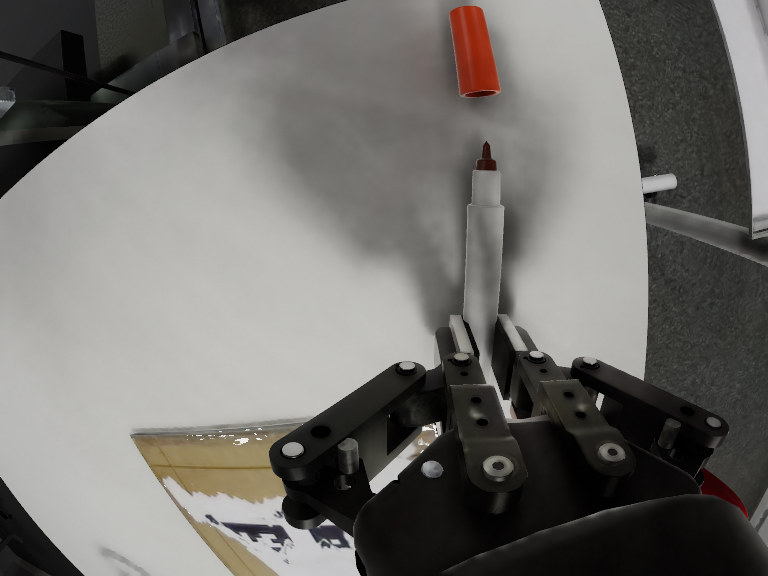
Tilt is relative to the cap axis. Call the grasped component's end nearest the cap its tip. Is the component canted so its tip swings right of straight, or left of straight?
Right
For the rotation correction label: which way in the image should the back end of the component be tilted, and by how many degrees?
Right, 7°
